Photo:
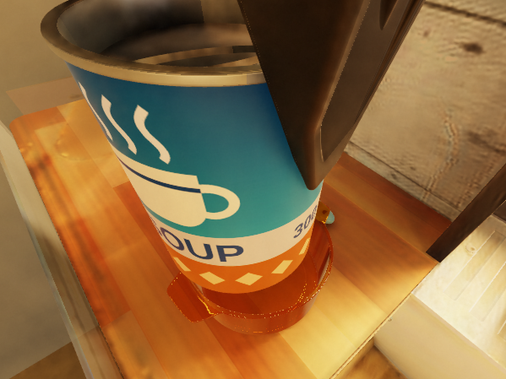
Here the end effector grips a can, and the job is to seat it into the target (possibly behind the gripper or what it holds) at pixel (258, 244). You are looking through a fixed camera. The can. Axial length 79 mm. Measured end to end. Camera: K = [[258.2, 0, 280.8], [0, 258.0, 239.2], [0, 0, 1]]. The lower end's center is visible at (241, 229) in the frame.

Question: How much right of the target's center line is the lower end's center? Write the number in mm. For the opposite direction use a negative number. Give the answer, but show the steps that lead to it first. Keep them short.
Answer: Lower end at (241, 229), target at (258, 244)
Gap along the axis ≈ 22.9 mm
Pushed straight in, it lands at (245, 256)
Its miss has a component of 14.5 px left
Scale that way ≈ 1.82 px/mm
Offset = 14.5 / 1.82 = 8.0 mm
Answer: -8.0

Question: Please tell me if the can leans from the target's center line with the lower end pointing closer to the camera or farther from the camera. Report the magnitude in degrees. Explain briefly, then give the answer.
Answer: If it were straight, the can would be seen about 39° from end-on
It's seen about 39° from end-on
Its rear end leans 39 - 39 = 0°
Answer: 0°

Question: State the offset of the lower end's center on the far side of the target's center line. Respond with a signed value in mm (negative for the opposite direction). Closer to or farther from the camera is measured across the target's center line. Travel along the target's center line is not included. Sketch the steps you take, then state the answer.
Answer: Lower end at (241, 229), target at (258, 244)
Gap along the axis ≈ 22.9 mm
Pushed straight in, it lands at (245, 256)
Its miss has a component of 10.4 px closer to the camera
Scale that way ≈ 1.5 px/mm
Offset = 10.4 / 1.5 = 6.9 mm
Answer: -6.9

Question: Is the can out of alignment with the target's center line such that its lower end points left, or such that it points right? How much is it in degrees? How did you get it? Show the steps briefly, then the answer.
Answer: Lower end at (241, 229)
50 mm back along its center line: (228, 130)
If it were straight, that would be at (227, 131)
The difference has a component of 1.2 px right
At about 3.2 px/mm, that's 1.2 / 3.2 = 0.4 mm
Its rear end leans asin(0.4 / 50) = 0° that way
Answer: 0°
